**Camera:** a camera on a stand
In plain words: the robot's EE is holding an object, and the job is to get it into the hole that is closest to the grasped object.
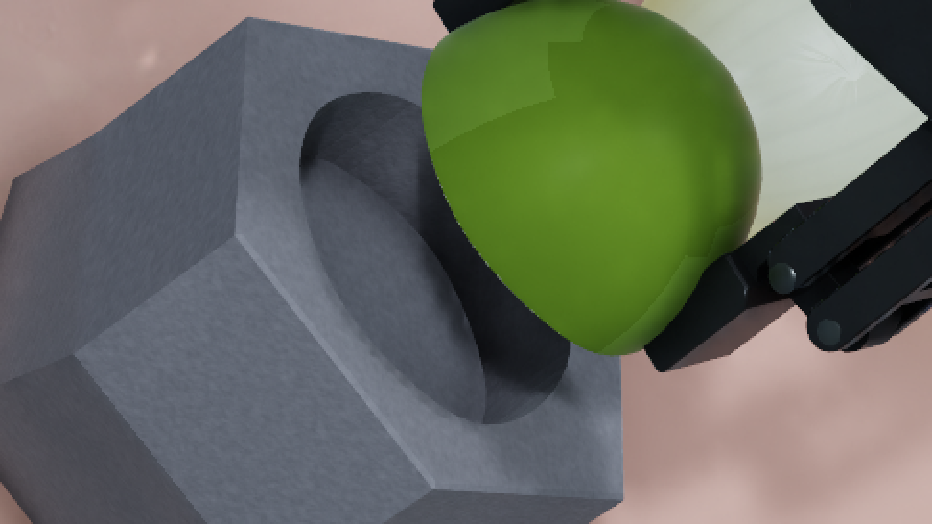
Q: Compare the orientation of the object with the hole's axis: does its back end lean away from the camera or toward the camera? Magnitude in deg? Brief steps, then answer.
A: If it were straight, the object would be seen about 61° from end-on
It's seen about 60° from end-on
Its back end leans 61 - 60 = 1° toward the camera, so its leading end points away from the camera
So: Toward, 1°
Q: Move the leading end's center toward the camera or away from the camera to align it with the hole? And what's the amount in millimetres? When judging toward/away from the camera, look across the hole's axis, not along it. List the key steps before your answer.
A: Leading end at [560, 190], hole at [439, 257]
Gap along the axis ≈ 24.3 mm
Pushed straight in, it lands at [438, 276]
Its miss has a component of 12.2 px toward the camera
Scale that way ≈ 3.62 px/mm
Offset = 12.2 / 3.62 = 3.4 mm
So: Away, 3.4 mm
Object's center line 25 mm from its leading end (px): [688, 98]
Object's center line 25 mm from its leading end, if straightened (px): [690, 98]
